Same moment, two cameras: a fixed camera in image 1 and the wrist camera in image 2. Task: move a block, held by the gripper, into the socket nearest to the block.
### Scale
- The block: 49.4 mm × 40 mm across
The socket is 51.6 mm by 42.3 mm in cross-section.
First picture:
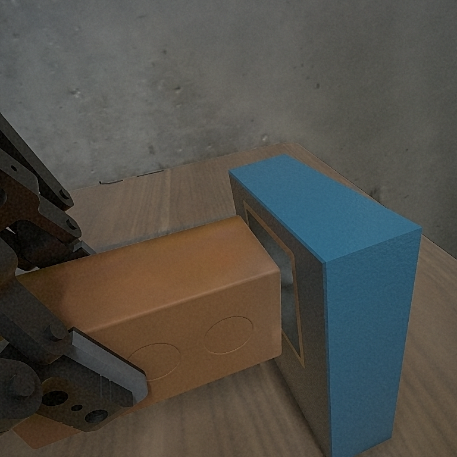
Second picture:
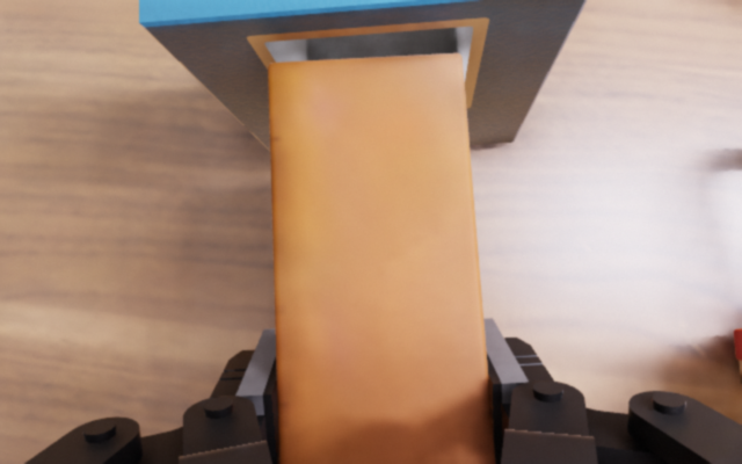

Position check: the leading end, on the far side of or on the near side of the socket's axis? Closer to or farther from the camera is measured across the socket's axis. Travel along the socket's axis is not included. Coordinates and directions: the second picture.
far side
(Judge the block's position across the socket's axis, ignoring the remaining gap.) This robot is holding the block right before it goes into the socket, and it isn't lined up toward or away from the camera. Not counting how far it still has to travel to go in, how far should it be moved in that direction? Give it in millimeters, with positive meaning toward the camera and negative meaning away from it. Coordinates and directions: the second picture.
+2.1 mm
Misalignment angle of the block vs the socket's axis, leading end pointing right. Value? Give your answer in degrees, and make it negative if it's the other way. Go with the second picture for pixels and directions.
-1
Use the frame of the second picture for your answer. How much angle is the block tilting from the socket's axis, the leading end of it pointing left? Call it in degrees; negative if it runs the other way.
1
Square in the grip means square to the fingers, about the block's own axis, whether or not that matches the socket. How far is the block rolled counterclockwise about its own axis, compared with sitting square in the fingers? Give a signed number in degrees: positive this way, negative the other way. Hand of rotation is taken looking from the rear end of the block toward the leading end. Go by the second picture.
0
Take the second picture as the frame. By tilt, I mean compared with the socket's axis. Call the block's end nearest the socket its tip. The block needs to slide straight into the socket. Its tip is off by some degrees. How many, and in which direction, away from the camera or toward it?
3 degrees, away from the camera.
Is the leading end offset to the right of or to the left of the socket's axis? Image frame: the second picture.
left
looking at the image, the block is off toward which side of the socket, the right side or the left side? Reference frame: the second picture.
the left side
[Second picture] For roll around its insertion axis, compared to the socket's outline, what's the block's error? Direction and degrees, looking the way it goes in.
Clockwise 5°
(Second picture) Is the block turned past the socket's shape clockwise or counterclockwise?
clockwise
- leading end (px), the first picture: (260, 283)
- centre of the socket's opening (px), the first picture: (272, 280)
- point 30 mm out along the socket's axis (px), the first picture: (205, 305)
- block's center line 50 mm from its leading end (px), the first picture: (146, 321)
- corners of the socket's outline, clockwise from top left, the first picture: (246, 208), (290, 258), (300, 358), (261, 295)
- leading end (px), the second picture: (365, 99)
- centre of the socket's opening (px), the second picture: (377, 78)
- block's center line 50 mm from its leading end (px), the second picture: (377, 307)
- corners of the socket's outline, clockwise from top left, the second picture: (263, 42), (473, 26), (461, 105), (309, 115)
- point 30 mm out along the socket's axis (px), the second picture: (382, 202)
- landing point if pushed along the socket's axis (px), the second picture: (365, 82)
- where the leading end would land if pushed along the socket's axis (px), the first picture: (270, 280)
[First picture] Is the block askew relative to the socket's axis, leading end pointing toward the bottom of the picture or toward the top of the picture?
down
